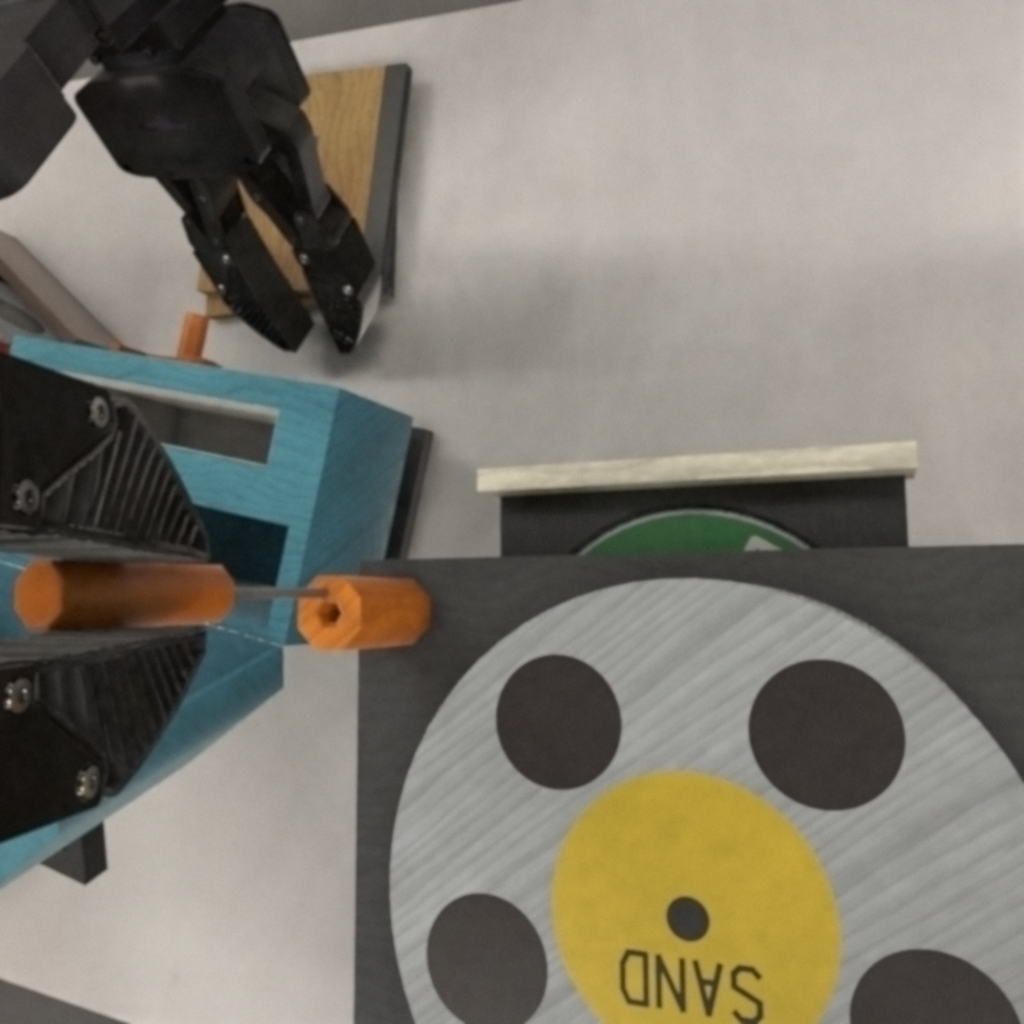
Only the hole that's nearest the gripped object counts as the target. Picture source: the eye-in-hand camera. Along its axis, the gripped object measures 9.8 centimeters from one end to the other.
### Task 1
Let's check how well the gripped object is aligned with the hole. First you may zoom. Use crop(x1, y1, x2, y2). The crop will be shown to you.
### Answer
crop(250, 550, 350, 650)
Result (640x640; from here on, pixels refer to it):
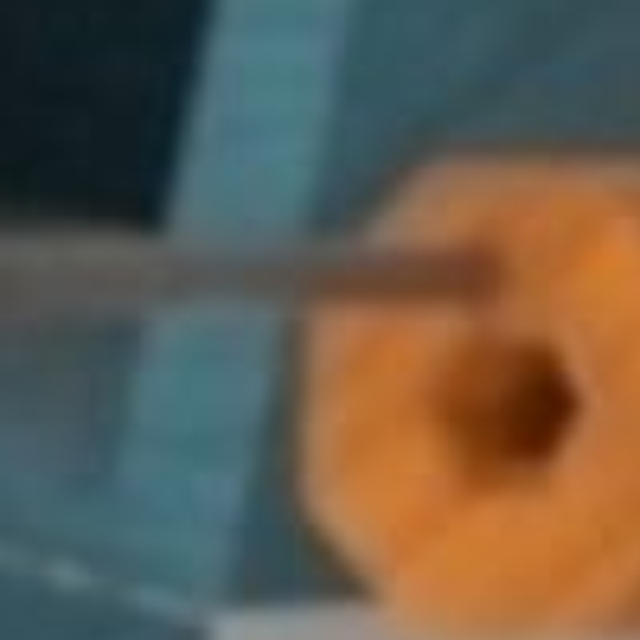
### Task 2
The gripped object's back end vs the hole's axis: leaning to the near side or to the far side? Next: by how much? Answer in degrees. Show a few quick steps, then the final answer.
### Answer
Leading end at (493, 274)
30 mm back along its center line: (72, 278)
If it were straight, that would be at (87, 267)
The difference has a component of 14.6 px to the far side
At about 19.84 px/mm, that's 14.6 / 19.84 = 0.7 mm
Its back end leans asin(0.7 / 30) = 1° that way, so its leading end points to the near side
Final answer: far side, 1 degree
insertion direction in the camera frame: [0.37, 0.09, 0.92]
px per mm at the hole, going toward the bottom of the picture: 21.7
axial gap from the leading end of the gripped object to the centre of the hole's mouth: 1.3 mm
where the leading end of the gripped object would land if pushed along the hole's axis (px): (509, 274)
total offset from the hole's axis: 6.0 mm
